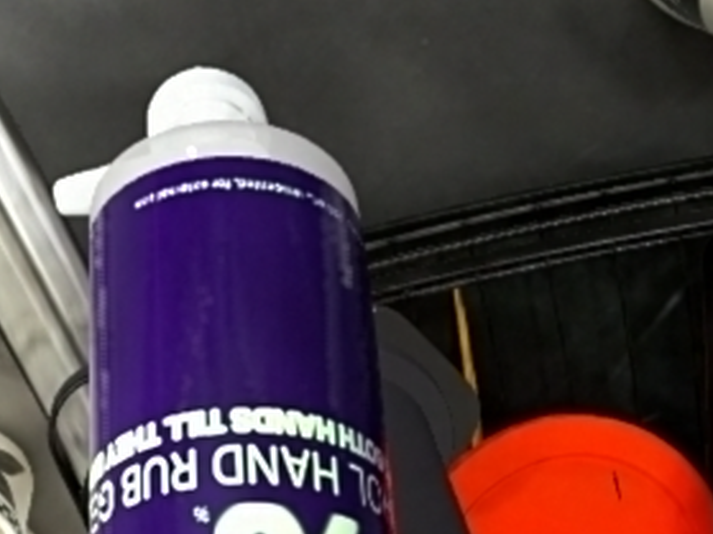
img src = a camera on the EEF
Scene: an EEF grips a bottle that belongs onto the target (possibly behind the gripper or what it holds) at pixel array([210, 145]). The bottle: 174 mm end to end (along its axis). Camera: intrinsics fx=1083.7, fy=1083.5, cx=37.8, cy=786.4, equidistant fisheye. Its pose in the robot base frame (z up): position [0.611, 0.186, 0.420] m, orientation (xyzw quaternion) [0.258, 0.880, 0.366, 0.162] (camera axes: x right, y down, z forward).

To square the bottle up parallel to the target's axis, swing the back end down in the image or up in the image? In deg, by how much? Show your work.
Leading end at (222, 198)
50 mm back along its center line: (238, 435)
If it were straight, that would be at (241, 292)
The difference has a component of 164.5 px down in the image
At about 6.01 px/mm, that's 164.5 / 6.01 = 27.4 mm
Its back end leans asin(27.4 / 50) = 33° that way, so its leading end points up in the image
Answer: 33 degrees up
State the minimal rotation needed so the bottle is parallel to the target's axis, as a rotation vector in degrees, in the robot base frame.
[29, -16, 0]
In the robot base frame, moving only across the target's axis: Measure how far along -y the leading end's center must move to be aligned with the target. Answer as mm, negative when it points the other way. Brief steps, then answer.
Move right ≈ -0.3 mm, along [-0.82, 0.57, 0.00]
Move down in the image ≈ -0.5 mm, along [0.57, 0.82, 0.00]
y: -0.3 × 0.57 + -0.5 × 0.82 = -0.6 mm
Answer: 0.6
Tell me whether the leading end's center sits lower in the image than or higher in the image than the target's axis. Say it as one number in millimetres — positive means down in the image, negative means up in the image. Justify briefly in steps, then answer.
Leading end at (222, 198), target at (210, 145)
Gap along the axis ≈ 42.6 mm
Pushed straight on, it lands at (212, 147)
Its miss has a component of 2.3 px down in the image
Scale that way ≈ 4.33 px/mm
Offset = 2.3 / 4.33 = 0.5 mm
Answer: 0.5
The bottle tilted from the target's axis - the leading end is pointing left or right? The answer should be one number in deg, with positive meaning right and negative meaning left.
-3
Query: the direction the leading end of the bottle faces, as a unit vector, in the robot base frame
[-0.27, -0.48, -0.83]
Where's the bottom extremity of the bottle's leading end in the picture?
(208, 270)
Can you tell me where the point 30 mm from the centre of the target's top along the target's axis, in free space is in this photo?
(217, 178)
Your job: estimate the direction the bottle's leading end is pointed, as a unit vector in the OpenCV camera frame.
[0.03, -0.98, 0.17]
